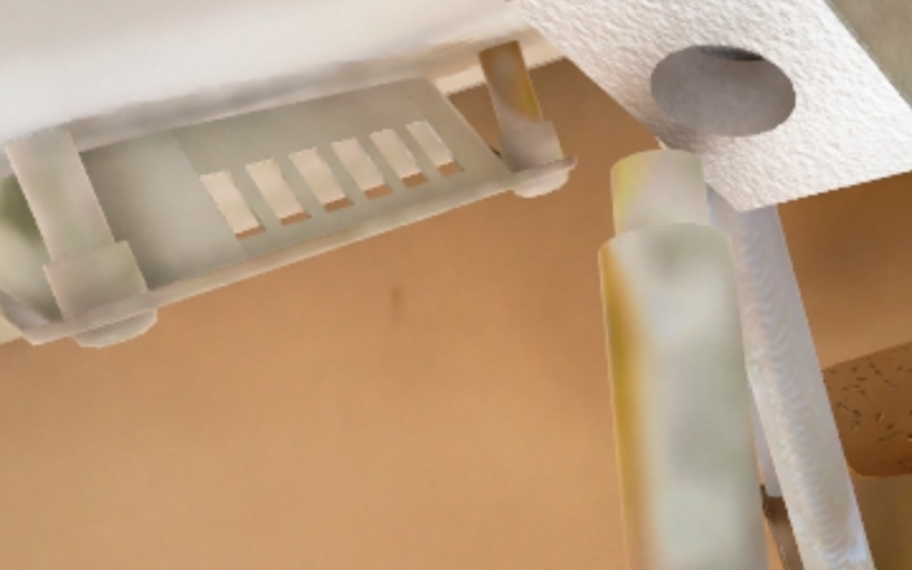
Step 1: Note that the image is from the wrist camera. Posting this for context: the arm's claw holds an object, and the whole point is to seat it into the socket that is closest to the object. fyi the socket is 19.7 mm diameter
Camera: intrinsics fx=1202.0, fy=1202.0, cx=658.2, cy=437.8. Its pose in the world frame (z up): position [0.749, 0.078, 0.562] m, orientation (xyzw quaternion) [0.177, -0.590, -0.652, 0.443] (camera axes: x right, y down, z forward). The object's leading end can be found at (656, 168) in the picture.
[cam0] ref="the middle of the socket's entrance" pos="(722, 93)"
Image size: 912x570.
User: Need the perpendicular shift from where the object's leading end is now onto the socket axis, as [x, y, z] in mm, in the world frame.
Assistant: [4.1, -14.7, -3.8]

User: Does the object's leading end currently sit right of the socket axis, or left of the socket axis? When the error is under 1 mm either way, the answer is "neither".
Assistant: Left

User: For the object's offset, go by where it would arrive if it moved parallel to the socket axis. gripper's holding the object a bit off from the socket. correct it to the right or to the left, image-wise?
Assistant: to the right

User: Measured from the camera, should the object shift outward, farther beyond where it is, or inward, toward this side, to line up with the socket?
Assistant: Inward

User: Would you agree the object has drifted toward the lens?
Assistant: No

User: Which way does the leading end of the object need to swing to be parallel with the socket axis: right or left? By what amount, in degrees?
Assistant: 15 degrees right

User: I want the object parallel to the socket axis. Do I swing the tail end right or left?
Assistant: Left

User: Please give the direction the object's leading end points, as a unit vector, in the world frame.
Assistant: [-0.44, 0.10, -0.89]

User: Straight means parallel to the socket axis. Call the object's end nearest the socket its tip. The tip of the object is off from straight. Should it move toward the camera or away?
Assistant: away

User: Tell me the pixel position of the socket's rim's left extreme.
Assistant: (649, 79)

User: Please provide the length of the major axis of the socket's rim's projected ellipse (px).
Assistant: 147

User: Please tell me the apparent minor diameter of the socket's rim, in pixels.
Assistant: 90

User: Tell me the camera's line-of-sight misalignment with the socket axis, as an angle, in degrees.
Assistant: 54

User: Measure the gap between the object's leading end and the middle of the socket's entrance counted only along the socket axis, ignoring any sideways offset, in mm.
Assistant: 4.6

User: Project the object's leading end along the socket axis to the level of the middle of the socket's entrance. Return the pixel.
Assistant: (661, 141)

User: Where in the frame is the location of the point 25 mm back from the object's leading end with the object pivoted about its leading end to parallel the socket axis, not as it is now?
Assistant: (627, 324)

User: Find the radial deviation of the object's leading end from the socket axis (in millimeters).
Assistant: 15.7
